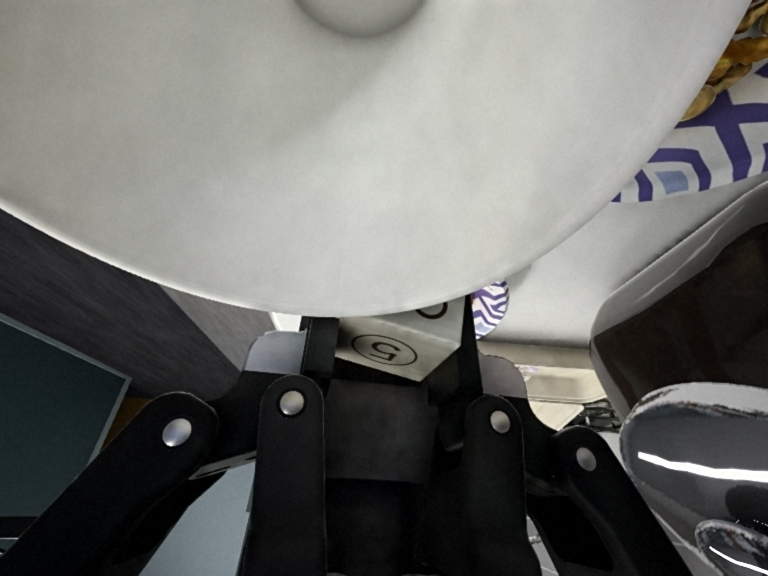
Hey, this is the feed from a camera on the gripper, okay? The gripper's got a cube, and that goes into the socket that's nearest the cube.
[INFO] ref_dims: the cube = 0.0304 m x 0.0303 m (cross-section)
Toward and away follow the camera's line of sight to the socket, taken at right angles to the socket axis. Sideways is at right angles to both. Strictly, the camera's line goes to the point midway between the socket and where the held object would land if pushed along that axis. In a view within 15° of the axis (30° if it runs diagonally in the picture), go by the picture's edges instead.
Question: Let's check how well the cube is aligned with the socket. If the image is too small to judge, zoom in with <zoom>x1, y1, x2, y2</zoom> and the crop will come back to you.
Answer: <zoom>310, 270, 470, 430</zoom>
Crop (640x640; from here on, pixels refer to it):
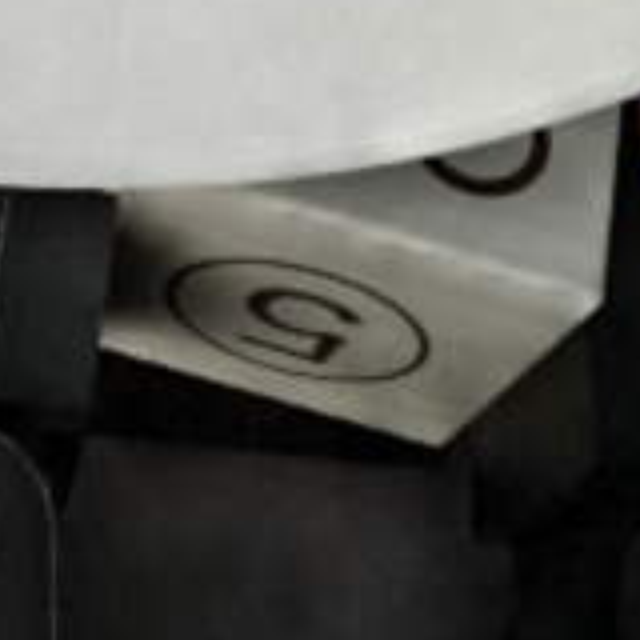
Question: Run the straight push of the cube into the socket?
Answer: Not yet. Roll the cube 10° anticlockwise, as seen from its tail end. Then slide it straight in.
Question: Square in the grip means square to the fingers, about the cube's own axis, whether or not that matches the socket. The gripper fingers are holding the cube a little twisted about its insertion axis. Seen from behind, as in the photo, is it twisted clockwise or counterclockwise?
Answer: Clockwise
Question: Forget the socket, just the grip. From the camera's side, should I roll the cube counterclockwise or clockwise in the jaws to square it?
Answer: counterclockwise
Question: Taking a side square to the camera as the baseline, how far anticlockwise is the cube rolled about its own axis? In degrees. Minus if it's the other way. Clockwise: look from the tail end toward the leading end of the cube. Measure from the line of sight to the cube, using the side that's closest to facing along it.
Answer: 12
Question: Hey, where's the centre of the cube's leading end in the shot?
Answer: (296, 221)
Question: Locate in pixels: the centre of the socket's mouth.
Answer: (274, 274)
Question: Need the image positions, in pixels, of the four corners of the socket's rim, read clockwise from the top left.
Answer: (117, 96), (442, 143), (448, 472), (71, 432)
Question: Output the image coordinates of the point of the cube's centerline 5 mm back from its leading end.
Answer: (310, 194)
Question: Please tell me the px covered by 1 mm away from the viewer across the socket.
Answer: 10.3
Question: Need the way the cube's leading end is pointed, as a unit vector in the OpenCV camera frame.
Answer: [-0.21, 0.51, 0.83]
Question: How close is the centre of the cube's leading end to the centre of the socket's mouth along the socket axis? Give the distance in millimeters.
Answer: 11 mm
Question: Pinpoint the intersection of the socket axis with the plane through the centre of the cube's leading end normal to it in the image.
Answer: (300, 224)
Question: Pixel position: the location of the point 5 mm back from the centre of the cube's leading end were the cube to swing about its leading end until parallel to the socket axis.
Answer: (310, 195)
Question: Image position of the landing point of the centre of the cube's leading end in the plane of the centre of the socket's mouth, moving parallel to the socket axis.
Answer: (271, 271)
